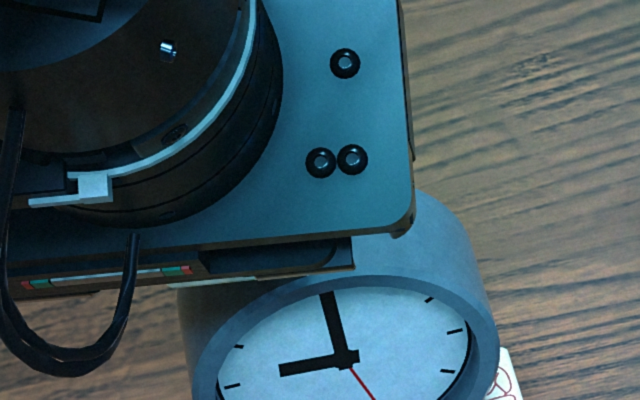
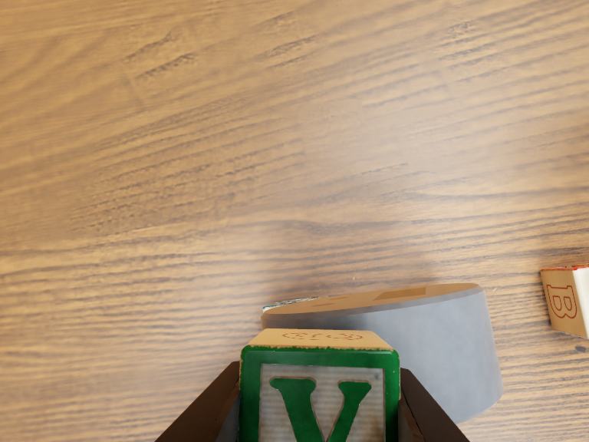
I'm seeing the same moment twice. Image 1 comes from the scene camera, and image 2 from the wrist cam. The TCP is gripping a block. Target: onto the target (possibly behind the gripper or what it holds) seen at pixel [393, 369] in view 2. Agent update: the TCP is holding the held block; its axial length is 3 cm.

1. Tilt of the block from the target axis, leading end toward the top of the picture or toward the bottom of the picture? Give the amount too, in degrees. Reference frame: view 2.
Down, 1 degree
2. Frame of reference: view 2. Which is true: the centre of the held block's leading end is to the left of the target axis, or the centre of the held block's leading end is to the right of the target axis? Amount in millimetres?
Left, 19.5 mm
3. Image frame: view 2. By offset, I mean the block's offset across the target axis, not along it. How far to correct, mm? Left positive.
-19.5 mm
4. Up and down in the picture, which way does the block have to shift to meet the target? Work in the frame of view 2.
Up
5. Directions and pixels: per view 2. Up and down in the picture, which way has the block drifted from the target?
Down
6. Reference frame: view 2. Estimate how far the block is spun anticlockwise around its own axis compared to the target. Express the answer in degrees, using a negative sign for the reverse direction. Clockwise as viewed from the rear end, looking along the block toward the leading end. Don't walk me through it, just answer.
-9
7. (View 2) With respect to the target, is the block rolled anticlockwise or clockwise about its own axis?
Clockwise
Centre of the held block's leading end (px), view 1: (230, 238)
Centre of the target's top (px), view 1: (313, 226)
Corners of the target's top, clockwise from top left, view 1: (267, 187), (337, 171), (362, 266), (288, 283)
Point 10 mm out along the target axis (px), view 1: (307, 197)
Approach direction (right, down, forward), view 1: [0.15, 0.69, 0.71]
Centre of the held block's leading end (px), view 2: (317, 389)
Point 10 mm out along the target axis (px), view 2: (401, 379)
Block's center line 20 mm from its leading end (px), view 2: (318, 414)
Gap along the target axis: 3.7 mm
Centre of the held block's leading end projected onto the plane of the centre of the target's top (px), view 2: (317, 385)
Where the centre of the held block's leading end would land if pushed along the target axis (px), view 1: (232, 249)
